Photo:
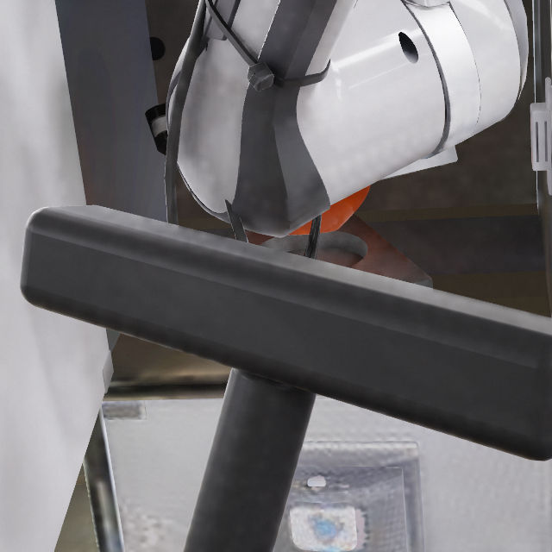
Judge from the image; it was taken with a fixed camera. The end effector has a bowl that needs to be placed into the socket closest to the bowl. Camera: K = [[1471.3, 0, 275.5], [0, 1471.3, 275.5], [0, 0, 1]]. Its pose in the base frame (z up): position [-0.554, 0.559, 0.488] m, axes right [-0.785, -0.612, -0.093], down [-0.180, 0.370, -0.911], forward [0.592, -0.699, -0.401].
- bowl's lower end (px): [303, 231]
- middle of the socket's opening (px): [308, 252]
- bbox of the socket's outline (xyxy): [250, 230, 367, 277]
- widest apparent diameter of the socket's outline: 118 px
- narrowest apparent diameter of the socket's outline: 46 px
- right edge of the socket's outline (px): [367, 247]
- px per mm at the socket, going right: 1.5
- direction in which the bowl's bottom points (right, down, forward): [0.06, 0.99, 0.14]
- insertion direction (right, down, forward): [0.09, 0.91, 0.40]
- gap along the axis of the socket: 11.7 mm
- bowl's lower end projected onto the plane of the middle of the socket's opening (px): [305, 246]
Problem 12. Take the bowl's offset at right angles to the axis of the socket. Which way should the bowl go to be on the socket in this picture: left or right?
right
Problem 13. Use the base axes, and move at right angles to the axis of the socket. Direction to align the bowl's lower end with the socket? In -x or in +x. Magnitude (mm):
8.2 mm -x
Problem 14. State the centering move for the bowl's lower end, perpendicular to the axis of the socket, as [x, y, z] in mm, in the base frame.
[-8.2, 7.1, 0.0]
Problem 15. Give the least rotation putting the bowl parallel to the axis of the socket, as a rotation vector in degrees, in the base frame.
[-14, -8, 0]
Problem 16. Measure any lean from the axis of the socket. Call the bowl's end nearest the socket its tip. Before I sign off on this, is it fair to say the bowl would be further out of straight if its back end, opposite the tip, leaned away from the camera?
Yes
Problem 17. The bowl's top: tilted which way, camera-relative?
Away from the camera.
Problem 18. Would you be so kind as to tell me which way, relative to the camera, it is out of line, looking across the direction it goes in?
Away from the camera
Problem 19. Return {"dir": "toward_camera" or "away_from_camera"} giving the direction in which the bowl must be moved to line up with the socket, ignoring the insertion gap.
{"dir": "toward_camera"}
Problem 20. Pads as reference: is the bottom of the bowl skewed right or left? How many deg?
Unclear from this view: probably between 48.0° left and 28.0° right. A closer look or another angle would help.
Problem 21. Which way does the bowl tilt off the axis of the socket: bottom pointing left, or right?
left
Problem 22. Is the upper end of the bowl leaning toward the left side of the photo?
No
